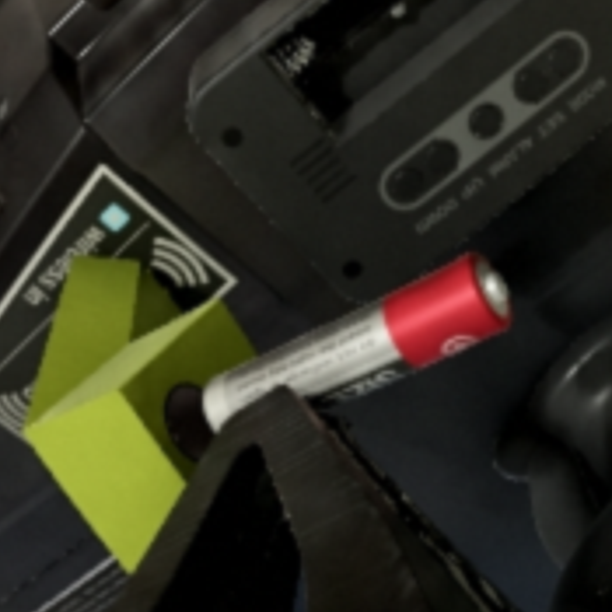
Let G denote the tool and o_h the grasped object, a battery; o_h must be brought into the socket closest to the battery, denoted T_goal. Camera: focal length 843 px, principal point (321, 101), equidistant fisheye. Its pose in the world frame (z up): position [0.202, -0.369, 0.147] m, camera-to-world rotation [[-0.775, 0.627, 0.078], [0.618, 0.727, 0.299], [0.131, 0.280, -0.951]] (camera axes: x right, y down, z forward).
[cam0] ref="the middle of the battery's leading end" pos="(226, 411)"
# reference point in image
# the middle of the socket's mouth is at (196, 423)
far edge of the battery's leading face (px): (245, 403)
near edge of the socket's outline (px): (172, 432)
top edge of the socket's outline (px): (181, 387)
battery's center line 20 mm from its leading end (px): (338, 362)
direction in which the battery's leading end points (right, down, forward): [-0.79, 0.50, 0.36]
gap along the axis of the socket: 8.7 mm
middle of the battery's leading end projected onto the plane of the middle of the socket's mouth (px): (184, 428)
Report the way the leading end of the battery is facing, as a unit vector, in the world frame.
[0.95, -0.02, -0.31]
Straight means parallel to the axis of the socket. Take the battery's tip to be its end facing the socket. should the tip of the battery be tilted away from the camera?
yes
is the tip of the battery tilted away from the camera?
no
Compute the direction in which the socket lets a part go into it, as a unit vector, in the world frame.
[0.94, 0.00, -0.34]
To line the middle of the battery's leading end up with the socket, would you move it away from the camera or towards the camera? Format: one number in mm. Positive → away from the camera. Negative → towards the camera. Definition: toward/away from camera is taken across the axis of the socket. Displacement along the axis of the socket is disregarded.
3.0
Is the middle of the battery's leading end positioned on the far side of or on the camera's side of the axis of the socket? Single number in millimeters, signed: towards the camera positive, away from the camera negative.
3.0
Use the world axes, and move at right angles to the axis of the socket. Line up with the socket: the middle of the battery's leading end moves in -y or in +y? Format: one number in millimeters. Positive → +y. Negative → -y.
1.8
